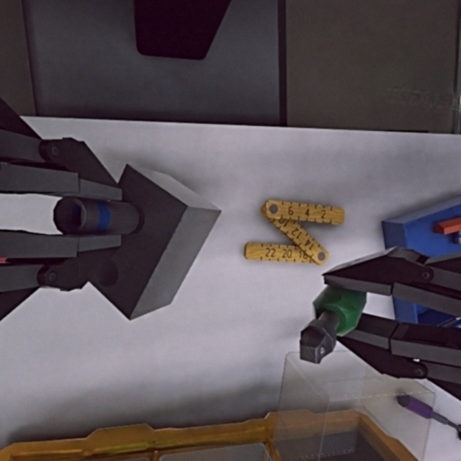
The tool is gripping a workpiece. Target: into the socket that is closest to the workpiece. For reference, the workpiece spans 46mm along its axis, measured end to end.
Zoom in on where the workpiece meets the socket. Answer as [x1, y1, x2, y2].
[10, 160, 150, 300]
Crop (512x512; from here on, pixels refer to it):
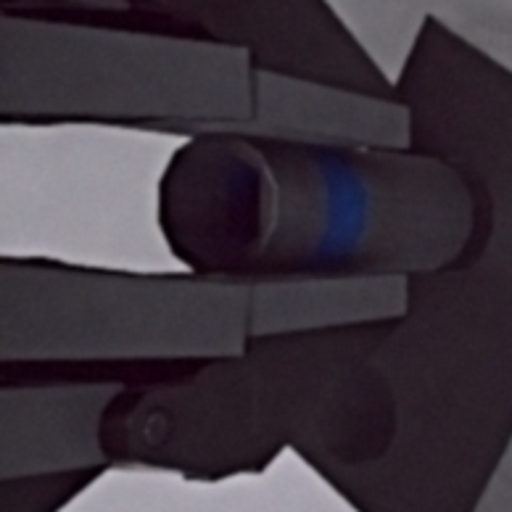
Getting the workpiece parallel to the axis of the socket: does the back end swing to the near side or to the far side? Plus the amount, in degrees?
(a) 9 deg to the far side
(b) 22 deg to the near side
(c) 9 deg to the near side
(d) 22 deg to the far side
a
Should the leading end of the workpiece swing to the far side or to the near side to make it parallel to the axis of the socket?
Near side
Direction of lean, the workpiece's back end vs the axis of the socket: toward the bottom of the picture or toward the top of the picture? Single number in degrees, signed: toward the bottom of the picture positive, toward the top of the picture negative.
0
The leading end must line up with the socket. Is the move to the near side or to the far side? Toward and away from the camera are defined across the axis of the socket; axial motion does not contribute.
Near side
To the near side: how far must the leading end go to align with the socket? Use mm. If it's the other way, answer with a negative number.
2.5
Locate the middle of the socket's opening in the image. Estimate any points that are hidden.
(448, 215)
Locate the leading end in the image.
(423, 214)
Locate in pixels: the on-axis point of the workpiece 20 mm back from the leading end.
(346, 210)
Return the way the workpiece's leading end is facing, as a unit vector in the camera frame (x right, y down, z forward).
[0.25, -0.01, 0.97]
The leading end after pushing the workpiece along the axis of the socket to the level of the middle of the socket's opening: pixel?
(437, 214)
